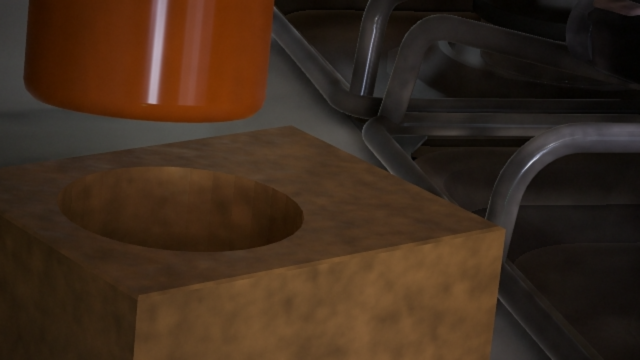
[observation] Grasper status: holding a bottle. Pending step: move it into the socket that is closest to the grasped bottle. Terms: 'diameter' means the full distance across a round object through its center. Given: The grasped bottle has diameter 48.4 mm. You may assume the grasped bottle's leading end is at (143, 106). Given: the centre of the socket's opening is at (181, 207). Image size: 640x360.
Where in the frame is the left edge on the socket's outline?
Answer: (56, 198)

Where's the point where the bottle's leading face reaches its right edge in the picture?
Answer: (258, 116)

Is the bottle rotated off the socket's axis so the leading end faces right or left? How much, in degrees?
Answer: 0 degrees

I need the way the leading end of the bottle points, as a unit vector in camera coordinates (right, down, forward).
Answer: [-0.09, 0.98, 0.16]

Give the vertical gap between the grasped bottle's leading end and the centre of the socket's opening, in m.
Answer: 0.0212 m

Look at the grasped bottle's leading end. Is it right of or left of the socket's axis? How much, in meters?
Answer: Left, 0.0090 m

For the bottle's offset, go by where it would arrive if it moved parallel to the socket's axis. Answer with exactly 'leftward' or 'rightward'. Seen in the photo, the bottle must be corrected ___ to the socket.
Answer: rightward

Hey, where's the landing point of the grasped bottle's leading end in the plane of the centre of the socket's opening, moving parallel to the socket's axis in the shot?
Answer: (136, 206)

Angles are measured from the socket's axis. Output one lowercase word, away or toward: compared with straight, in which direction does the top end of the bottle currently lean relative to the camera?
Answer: away

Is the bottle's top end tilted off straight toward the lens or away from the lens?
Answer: Away from the lens, 10 degrees.

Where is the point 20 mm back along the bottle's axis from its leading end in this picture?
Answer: (151, 6)

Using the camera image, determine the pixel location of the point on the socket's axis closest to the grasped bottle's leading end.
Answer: (188, 107)

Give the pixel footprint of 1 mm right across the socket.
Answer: 5.0
